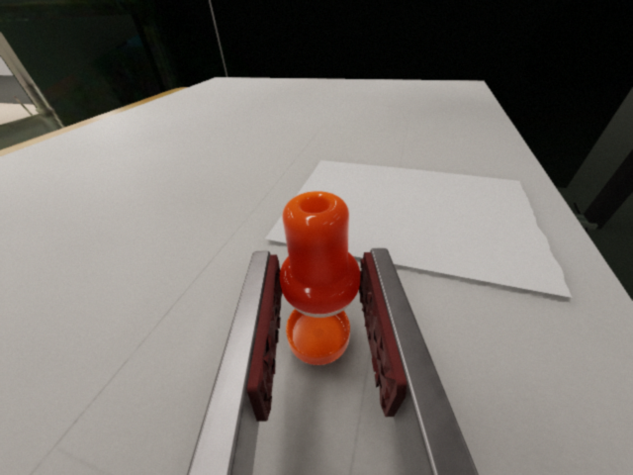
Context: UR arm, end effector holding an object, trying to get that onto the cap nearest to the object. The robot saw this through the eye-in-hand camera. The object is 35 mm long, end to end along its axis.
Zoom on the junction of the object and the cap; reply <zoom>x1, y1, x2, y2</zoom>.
<zoom>190, 200, 440, 450</zoom>
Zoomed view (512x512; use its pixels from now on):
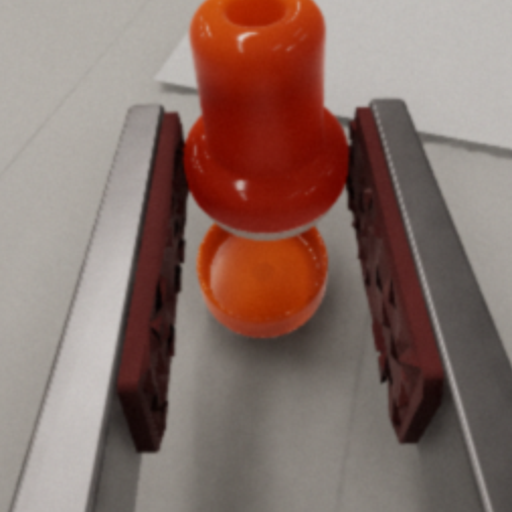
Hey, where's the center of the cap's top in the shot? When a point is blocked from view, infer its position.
(261, 256)
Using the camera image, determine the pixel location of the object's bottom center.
(268, 187)
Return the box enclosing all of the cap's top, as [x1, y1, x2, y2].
[195, 202, 327, 321]
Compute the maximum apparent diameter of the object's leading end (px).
131
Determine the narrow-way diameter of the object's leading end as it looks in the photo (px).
104
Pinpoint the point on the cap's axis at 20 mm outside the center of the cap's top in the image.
(256, 193)
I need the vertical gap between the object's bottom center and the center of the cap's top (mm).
21.0
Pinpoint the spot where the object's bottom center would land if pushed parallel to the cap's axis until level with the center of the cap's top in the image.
(271, 255)
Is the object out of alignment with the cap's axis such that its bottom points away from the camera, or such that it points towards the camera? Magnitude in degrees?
2 degrees towards
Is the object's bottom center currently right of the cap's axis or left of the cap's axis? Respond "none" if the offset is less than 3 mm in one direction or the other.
none
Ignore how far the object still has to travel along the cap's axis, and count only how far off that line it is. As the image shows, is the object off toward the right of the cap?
Yes
